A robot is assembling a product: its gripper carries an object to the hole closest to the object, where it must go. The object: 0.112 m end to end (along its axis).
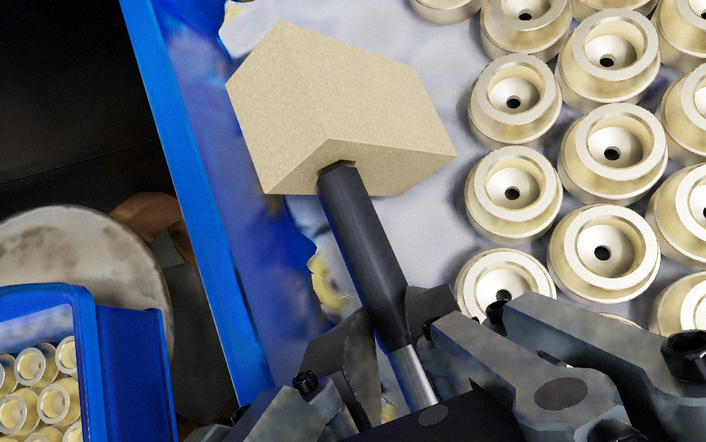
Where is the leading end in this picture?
[333, 173]
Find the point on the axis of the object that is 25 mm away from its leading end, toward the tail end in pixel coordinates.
[359, 234]
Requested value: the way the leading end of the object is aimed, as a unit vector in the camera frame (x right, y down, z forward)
[-0.37, -0.88, 0.30]
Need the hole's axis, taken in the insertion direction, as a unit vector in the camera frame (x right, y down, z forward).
[-0.37, -0.89, 0.29]
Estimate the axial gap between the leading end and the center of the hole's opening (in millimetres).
1.2 mm
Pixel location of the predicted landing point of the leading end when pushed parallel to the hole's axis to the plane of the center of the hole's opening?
[332, 170]
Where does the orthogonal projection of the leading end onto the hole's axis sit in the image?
[335, 174]
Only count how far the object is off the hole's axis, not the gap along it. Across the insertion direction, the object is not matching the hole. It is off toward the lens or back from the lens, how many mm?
Toward the lens, 1.9 mm.
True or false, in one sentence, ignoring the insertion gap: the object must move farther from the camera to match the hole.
True, it must move farther from the camera.
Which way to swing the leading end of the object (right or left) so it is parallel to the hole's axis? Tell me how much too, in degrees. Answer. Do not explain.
Right, 1°
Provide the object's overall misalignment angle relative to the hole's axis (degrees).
1°
